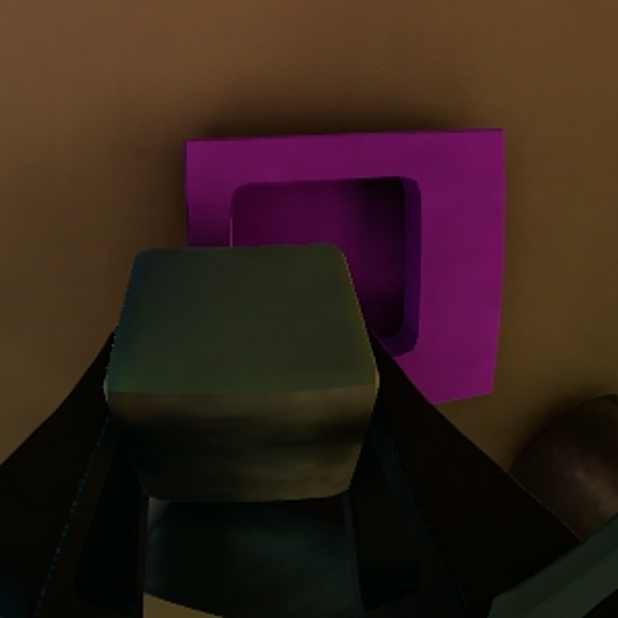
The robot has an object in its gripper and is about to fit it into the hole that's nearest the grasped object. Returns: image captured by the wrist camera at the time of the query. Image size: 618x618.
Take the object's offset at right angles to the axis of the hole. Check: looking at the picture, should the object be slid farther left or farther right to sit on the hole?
Farther right
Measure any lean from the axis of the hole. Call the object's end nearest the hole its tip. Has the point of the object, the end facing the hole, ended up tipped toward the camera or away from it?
Toward the camera
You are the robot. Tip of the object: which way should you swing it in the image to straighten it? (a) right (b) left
b
